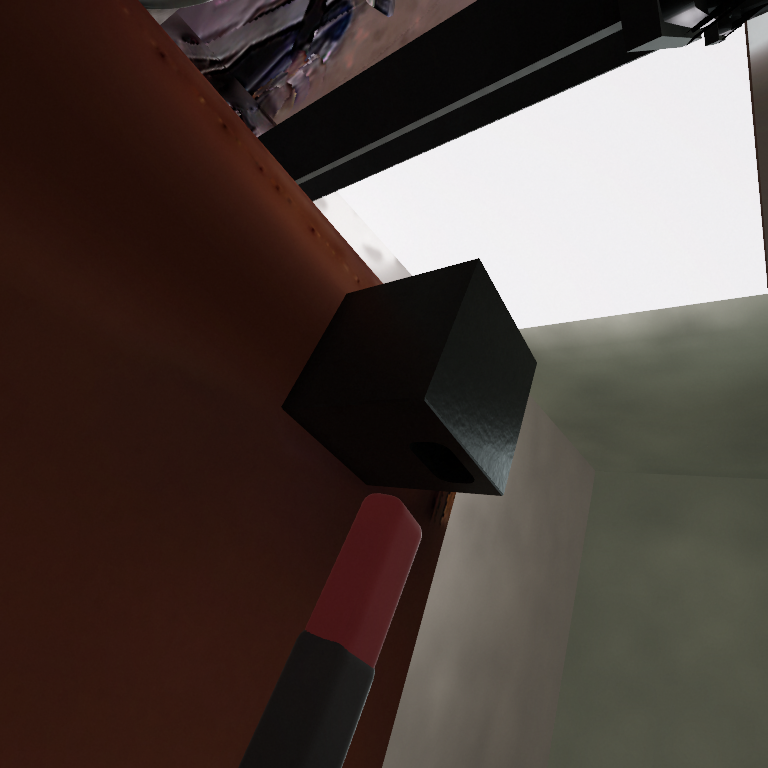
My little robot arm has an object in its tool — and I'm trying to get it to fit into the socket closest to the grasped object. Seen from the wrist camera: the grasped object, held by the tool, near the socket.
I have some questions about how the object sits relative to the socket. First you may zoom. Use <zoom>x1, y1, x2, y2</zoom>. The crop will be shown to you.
<zoom>140, 308, 600, 768</zoom>
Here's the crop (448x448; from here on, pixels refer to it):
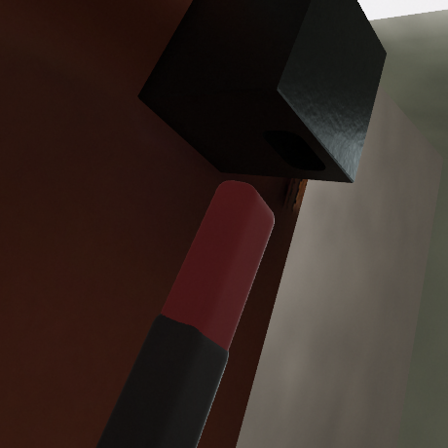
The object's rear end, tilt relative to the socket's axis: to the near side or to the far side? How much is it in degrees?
1° to the near side
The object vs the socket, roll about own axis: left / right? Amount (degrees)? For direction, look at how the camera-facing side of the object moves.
9° right
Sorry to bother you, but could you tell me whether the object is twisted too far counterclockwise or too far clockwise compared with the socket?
Clockwise
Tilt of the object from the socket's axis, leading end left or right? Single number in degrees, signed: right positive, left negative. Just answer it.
1
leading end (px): [250, 194]
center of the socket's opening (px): [294, 151]
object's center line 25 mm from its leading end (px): [214, 285]
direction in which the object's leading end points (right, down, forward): [0.37, -0.76, 0.53]
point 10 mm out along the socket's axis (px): [283, 182]
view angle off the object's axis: 70°
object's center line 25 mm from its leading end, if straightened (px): [216, 286]
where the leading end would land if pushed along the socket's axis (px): [270, 142]
